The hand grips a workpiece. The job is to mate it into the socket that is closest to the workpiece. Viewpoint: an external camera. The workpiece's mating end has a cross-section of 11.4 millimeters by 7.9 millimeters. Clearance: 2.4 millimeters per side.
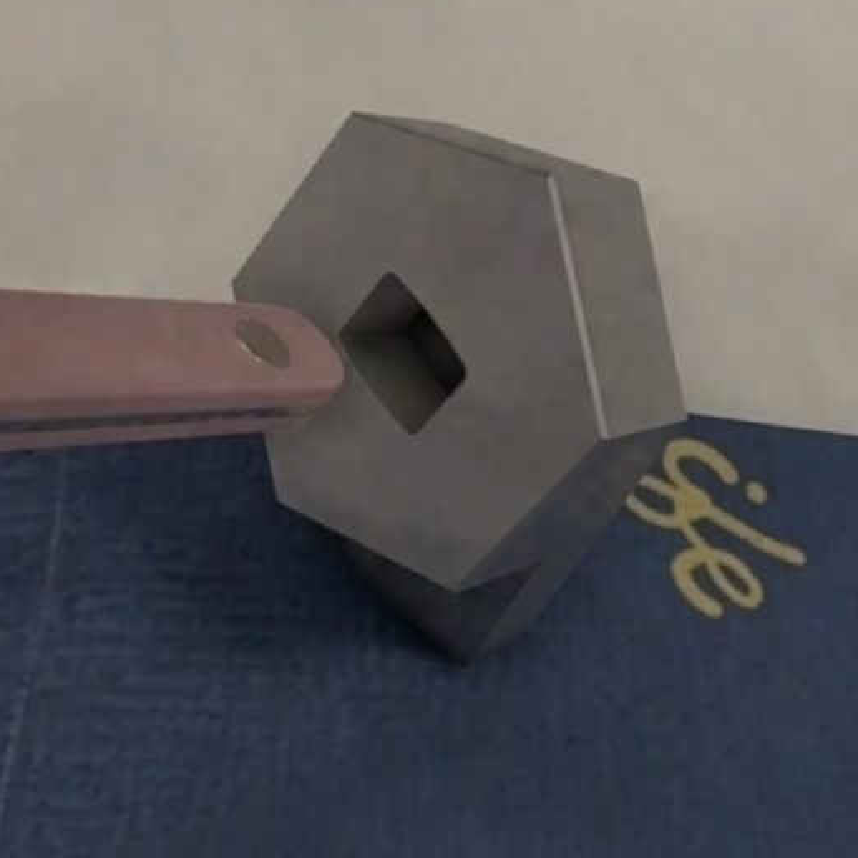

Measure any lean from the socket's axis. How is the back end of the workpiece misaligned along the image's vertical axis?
Tilted up
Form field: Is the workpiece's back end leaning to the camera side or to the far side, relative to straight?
The back end leans 5.3° to the camera side.
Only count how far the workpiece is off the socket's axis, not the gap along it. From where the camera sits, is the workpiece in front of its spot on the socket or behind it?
behind
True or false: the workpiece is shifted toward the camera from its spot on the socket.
False
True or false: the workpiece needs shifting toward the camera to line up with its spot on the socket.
True
